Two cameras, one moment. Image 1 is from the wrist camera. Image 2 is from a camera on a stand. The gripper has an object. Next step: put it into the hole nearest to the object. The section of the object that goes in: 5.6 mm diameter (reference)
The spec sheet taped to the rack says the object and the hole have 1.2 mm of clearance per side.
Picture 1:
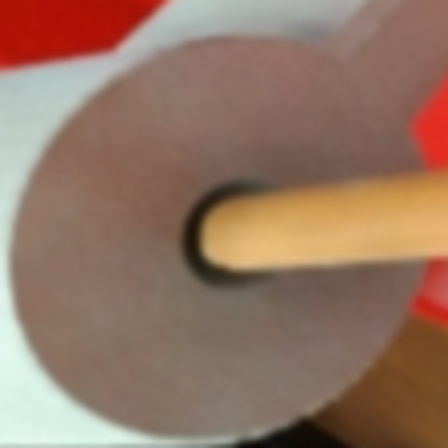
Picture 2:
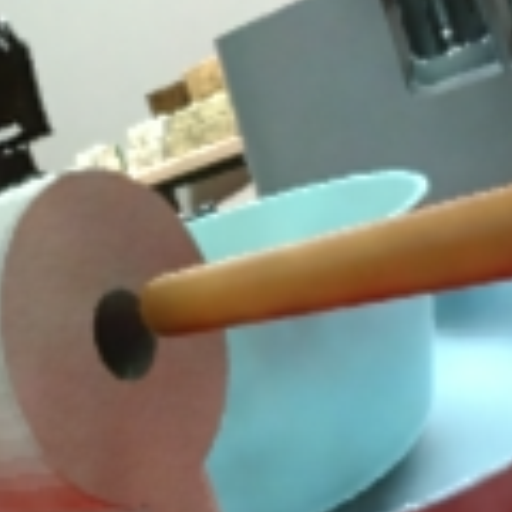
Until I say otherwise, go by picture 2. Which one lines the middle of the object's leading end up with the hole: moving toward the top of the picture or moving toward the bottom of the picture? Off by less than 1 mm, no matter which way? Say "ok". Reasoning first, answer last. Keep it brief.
Leading end at [154, 310], hole at [125, 334]
Gap along the axis ≈ 2.4 mm
Pushed straight in, it lands at [131, 315]
Its miss has a component of 17.8 px toward the top of the picture
Scale that way ≈ 11.86 px/mm
Offset = 17.8 / 11.86 = 1.5 mm
Final answer: down
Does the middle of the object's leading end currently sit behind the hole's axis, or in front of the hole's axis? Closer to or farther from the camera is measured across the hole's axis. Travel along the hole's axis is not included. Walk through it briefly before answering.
Picture 2: leading end at [154, 310], hole at [125, 334]
Picture 1: leading end at [232, 233], hole at [242, 234]
Let g be the gap along the axis, d the offset away from picture 2's camera, and s the offset downward in picture 2
s ≈ -1.5 mm
In picture 2 it looks 2.7 mm out along the axis: 0.77 g + 0.64 d + 0.01 s = 2.7
In picture 1 it looks -0.6 mm out along the axis: 0.49 g - 0.52 d + 0.7 s = -0.6
Solving: g = 2.4 mm, d = 1.4 mm
Final answer: behind
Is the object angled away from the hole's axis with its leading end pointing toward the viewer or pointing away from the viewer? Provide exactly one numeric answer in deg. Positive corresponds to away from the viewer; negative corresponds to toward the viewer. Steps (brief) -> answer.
If it were straight, the object would be seen about 52° from end-on
It's seen about 52° from end-on
Its rear end leans 52 - 52 = 0°
Final answer: 0
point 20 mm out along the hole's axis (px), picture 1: [416, 218]
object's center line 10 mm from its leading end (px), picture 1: [319, 224]
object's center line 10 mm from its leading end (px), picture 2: [258, 287]
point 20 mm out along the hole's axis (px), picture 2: [347, 288]
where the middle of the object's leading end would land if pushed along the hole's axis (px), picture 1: [212, 234]
